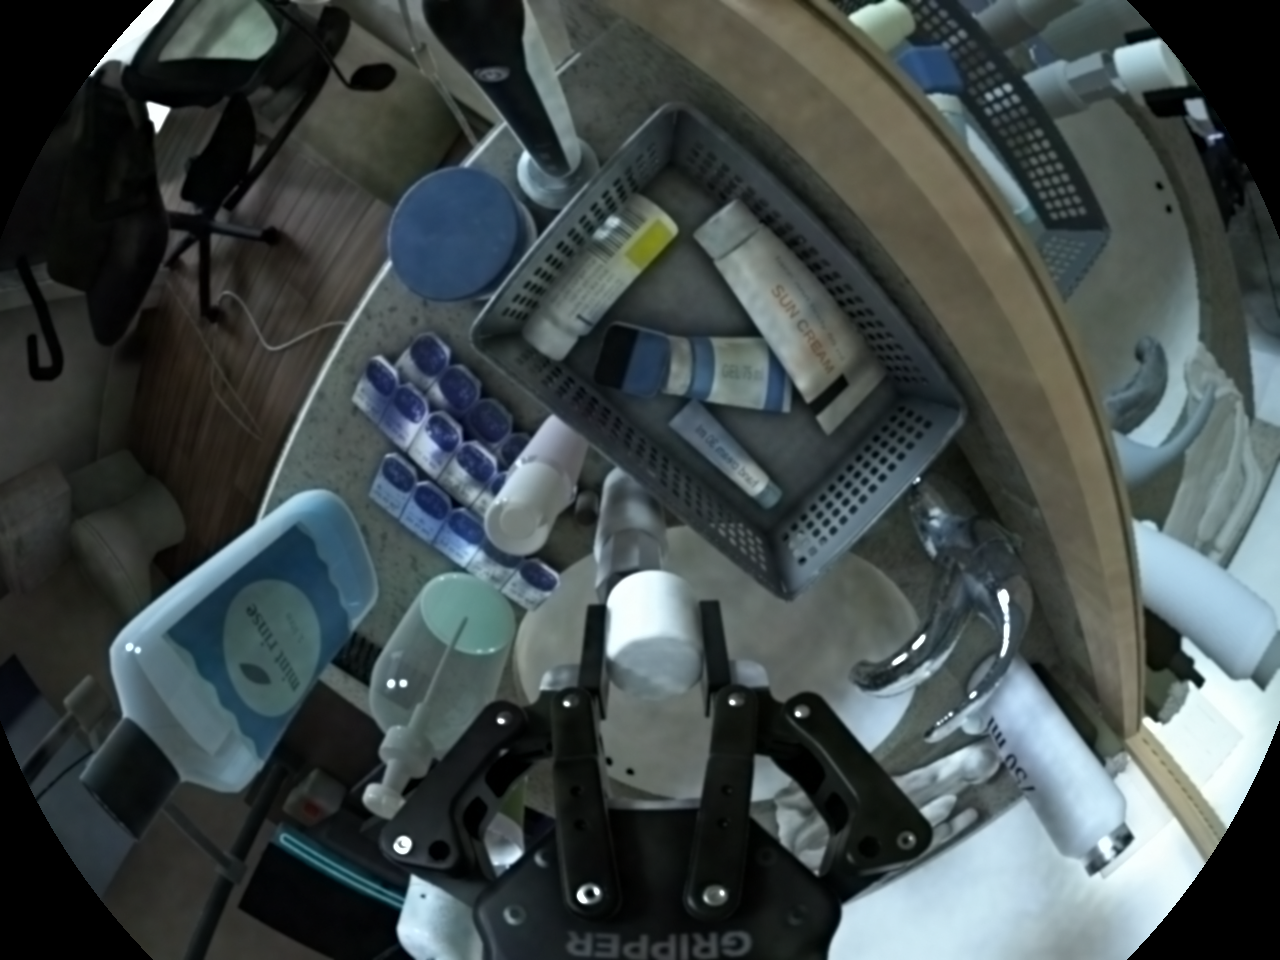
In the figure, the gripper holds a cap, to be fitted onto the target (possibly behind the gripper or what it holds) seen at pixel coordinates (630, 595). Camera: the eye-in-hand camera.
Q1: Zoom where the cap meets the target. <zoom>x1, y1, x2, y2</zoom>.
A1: <zoom>560, 520, 750, 710</zoom>
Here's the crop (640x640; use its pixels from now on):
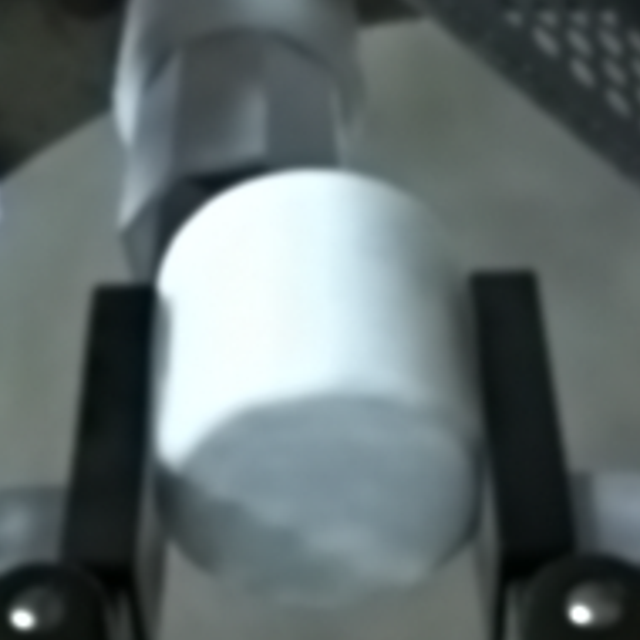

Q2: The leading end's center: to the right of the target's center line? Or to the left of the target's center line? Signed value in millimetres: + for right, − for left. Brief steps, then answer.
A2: Leading end at (312, 287), target at (238, 254)
Gap along the axis ≈ 11.6 mm
Pushed straight on, it lands at (310, 231)
Its miss has a component of 71.9 px right
Scale that way ≈ 8.39 px/mm
Offset = 71.9 / 8.39 = 8.6 mm
Final answer: +8.6

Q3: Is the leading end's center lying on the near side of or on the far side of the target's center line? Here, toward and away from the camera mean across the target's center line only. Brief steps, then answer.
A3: Leading end at (312, 287), target at (238, 254)
Gap along the axis ≈ 11.6 mm
Pushed straight on, it lands at (310, 231)
Its miss has a component of 22.5 px to the near side
Scale that way ≈ 6.87 px/mm
Offset = 22.5 / 6.87 = 3.3 mm
Final answer: near side

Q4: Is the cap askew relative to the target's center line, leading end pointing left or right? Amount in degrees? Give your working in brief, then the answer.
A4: Leading end at (312, 287)
30 mm back along its center line: (320, 475)
If it were straight, that would be at (321, 466)
The difference has a component of 1.2 px left
At about 10.31 px/mm, that's 1.2 / 10.31 = 0.1 mm
Its tail end leans asin(0.1 / 30) = 0° that way
Final answer: 0°

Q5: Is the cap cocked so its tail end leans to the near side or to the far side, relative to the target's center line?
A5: far side
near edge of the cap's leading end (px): (312, 163)
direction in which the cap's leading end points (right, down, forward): [0.00, -0.40, 0.92]
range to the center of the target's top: 19.2 cm
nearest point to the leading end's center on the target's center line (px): (237, 312)
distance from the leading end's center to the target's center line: 9.2 mm
